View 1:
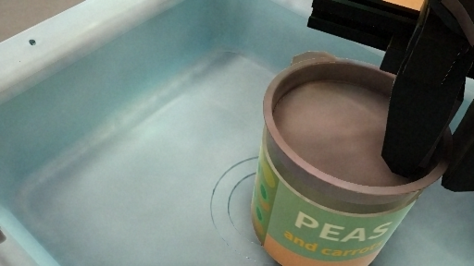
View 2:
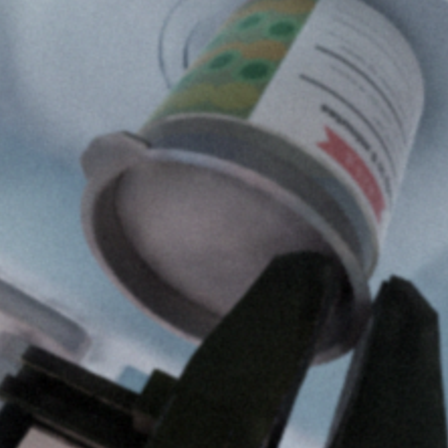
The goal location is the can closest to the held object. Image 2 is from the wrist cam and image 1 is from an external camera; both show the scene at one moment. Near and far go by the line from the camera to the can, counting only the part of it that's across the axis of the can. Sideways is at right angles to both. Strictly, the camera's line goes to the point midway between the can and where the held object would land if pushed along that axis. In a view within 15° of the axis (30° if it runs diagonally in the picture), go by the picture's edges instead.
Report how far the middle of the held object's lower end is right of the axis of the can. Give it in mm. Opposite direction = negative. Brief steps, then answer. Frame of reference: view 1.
Leading end at (348, 136), can at (346, 142)
Gap along the axis ≈ 4.8 mm
Pushed straight in, it lands at (345, 144)
Its miss has a component of 0.1 px left
Scale that way ≈ 2.74 px/mm
Offset = 0.1 / 2.74 = 0.0 mm
Answer: 0.0

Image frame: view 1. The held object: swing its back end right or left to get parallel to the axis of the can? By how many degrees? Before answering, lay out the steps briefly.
Leading end at (348, 136)
10 mm back along its center line: (356, 117)
If it were straight, that would be at (355, 118)
The difference has a component of 0.4 px right
At about 2.95 px/mm, that's 0.4 / 2.95 = 0.1 mm
Its back end leans asin(0.1 / 10) = 1° that way, so its leading end points left
Answer: Left, 1°

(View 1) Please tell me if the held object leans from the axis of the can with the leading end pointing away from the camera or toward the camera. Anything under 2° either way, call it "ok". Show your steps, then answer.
If it were straight, the held object would be seen about 43° from end-on
It's seen about 47° from end-on
Its back end leans 47 - 43 = 4° away from the camera, so its leading end points toward the camera
Answer: Toward

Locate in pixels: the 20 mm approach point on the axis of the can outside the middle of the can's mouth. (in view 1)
(360, 106)

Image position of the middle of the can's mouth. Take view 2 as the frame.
(240, 222)

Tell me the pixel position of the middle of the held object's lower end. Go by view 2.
(232, 239)

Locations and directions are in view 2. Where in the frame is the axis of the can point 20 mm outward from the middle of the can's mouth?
(204, 291)

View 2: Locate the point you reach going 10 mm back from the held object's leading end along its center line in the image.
(215, 272)

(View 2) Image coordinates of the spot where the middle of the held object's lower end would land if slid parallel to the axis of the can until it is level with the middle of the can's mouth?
(240, 224)

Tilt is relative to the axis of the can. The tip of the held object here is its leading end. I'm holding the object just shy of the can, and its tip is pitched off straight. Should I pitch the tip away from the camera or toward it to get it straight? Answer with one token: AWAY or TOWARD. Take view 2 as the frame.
TOWARD

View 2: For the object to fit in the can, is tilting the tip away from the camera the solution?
No
